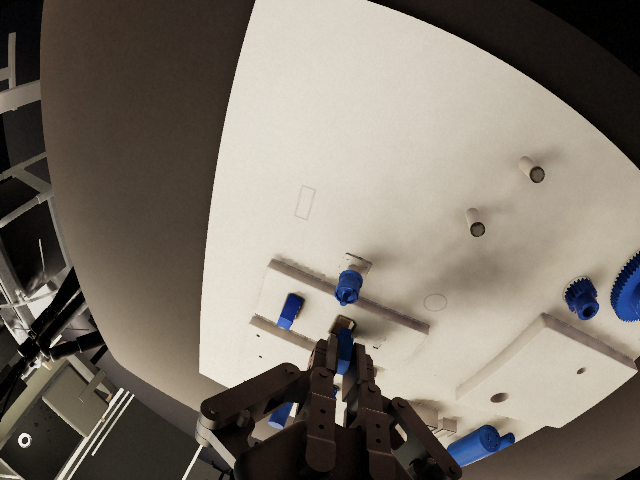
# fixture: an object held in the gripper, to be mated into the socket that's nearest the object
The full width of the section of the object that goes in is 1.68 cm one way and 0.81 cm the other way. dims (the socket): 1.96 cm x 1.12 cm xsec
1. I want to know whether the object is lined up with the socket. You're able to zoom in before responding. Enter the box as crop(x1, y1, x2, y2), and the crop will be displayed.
crop(310, 300, 410, 400)
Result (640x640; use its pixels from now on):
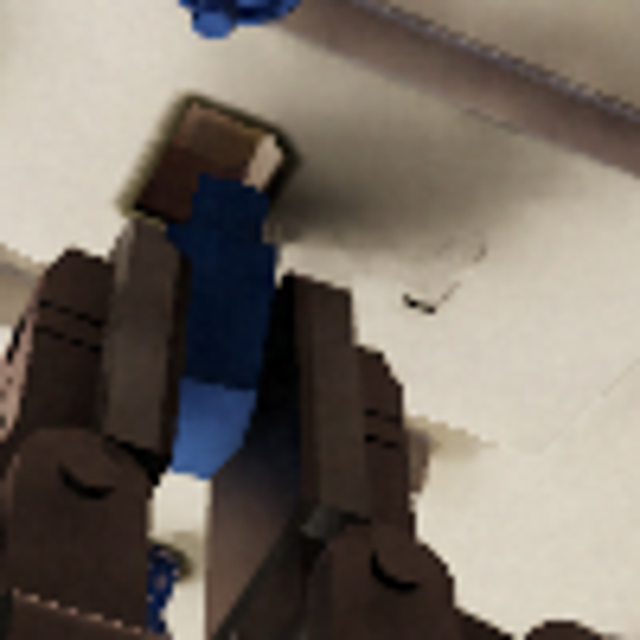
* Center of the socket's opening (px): (209, 178)
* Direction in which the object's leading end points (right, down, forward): [0.21, -0.61, 0.76]
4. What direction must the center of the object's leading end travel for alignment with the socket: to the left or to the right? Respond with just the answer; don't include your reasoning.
Left
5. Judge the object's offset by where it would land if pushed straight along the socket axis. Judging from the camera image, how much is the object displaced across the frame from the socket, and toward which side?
2.9 mm toward the right
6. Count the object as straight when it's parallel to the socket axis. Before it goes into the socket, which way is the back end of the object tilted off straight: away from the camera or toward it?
The back end is tilted 6.0° away from the camera.
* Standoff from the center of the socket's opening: 3.0 mm
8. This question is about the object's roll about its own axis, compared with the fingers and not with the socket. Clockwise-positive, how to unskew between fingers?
+13.7°
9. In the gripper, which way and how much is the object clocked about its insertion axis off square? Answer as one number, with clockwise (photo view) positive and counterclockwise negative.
-13.7°
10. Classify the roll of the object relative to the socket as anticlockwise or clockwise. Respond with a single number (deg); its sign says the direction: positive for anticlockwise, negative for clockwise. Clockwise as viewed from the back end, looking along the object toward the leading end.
+13.3
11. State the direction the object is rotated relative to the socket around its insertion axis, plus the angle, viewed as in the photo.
counterclockwise, 13.3°
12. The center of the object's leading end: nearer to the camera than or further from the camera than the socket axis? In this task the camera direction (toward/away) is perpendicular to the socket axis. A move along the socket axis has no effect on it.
Further
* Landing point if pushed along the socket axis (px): (231, 201)
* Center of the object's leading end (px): (225, 222)
